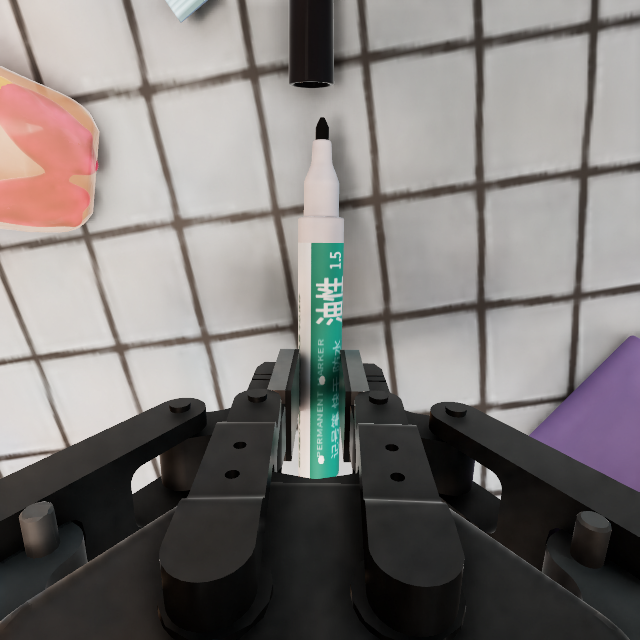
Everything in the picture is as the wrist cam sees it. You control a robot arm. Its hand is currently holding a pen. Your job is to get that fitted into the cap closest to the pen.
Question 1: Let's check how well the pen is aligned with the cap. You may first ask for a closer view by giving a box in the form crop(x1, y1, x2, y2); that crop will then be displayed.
crop(230, 50, 390, 210)
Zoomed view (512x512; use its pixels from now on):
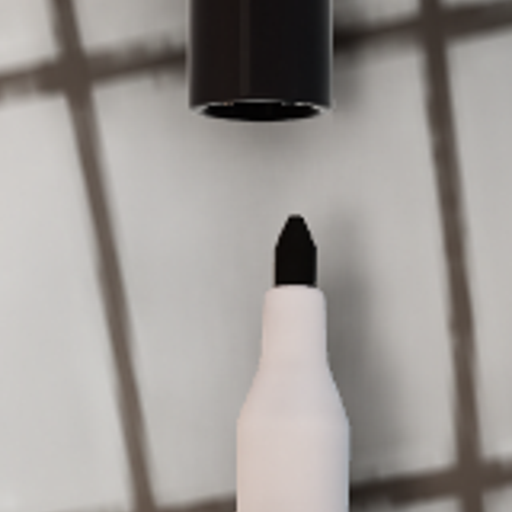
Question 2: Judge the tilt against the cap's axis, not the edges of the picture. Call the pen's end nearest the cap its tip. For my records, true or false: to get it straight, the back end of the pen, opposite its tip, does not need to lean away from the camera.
False
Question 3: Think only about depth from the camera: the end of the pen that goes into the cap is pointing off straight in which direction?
Away from the camera
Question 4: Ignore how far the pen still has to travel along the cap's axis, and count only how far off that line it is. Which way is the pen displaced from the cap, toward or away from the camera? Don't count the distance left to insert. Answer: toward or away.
toward
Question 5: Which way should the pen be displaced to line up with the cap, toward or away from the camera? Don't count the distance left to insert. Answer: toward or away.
away
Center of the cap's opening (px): x=260, y=112
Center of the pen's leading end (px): x=295, y=217
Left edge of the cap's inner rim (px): x=202, y=111
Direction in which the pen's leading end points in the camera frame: [0.01, -0.99, -0.17]
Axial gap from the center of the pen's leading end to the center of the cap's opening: 10.7 mm
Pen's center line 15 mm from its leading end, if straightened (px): x=295, y=375
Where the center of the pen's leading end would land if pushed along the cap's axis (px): x=295, y=97
